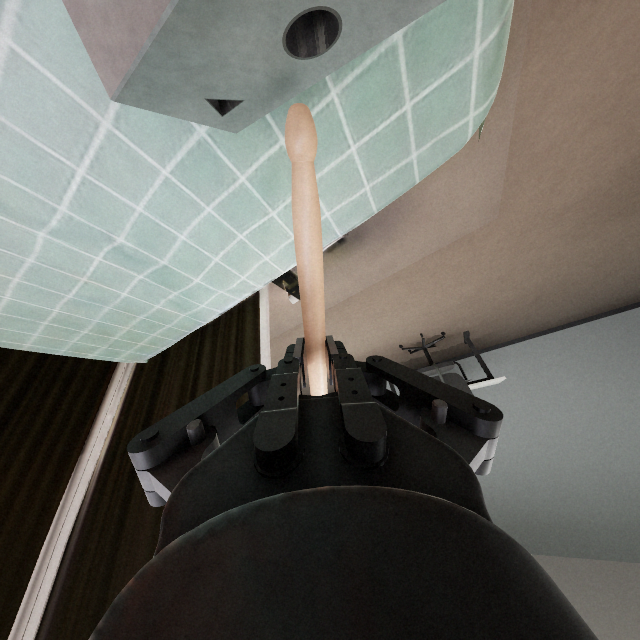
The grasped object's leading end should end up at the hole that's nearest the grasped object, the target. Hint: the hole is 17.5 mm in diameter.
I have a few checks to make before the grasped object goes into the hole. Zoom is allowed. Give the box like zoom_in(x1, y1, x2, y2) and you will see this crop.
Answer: zoom_in(140, 0, 480, 340)
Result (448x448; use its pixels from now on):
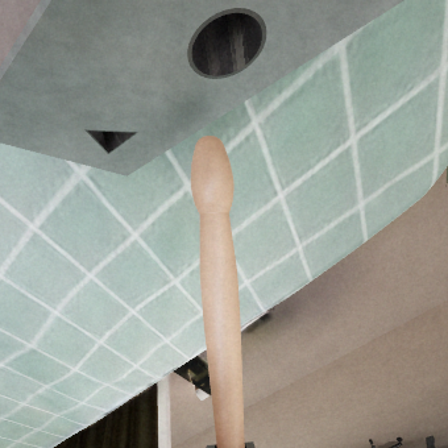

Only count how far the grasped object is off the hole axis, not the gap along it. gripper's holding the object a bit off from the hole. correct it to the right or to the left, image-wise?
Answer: to the right

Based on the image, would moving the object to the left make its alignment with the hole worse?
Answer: Yes
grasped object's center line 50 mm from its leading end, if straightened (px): (238, 310)
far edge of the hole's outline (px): (228, 74)
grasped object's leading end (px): (209, 138)

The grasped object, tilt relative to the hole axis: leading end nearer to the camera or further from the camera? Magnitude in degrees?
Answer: nearer, 5.4°

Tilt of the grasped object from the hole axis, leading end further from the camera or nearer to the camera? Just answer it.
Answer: nearer
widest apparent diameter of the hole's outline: 77 px
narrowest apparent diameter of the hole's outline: 55 px

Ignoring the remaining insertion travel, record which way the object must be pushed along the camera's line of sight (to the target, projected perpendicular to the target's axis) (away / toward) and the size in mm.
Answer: Toward, 13.1 mm

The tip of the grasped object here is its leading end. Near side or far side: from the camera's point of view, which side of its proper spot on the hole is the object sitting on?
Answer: Far side
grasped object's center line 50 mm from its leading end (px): (221, 310)
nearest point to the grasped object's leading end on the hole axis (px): (234, 104)
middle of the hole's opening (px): (226, 48)
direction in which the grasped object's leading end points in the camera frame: [-0.04, -0.84, -0.55]
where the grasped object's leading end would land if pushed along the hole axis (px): (201, 93)
